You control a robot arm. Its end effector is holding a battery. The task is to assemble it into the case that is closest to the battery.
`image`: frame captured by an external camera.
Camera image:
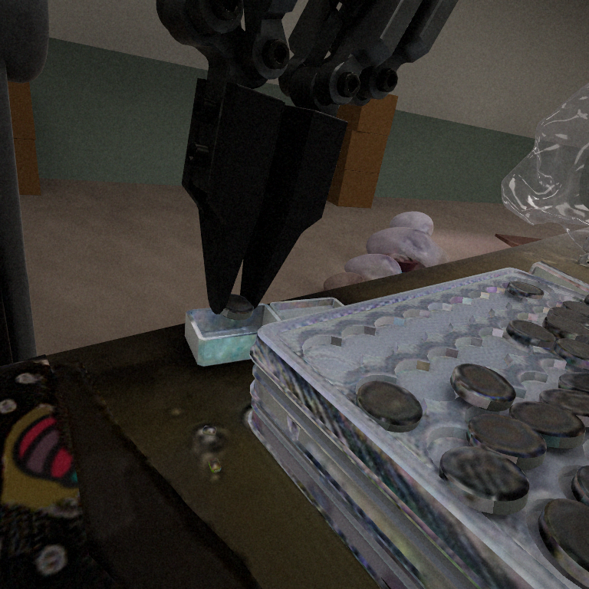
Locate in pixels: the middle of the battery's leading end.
[233, 311]
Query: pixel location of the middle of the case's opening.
[236, 319]
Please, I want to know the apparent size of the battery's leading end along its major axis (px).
38 px
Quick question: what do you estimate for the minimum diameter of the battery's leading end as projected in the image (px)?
19 px
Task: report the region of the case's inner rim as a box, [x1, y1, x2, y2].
[189, 304, 284, 338]
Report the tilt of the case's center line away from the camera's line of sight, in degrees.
61 degrees
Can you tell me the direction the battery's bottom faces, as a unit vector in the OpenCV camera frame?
[-0.30, 0.86, 0.42]
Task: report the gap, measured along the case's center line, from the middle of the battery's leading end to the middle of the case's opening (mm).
2 mm
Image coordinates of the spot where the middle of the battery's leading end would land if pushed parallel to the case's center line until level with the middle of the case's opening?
[232, 316]
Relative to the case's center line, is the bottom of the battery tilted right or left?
left
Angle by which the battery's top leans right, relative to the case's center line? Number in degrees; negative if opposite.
8
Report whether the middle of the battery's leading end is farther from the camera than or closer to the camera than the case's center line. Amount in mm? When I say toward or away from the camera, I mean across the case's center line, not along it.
farther, 2 mm
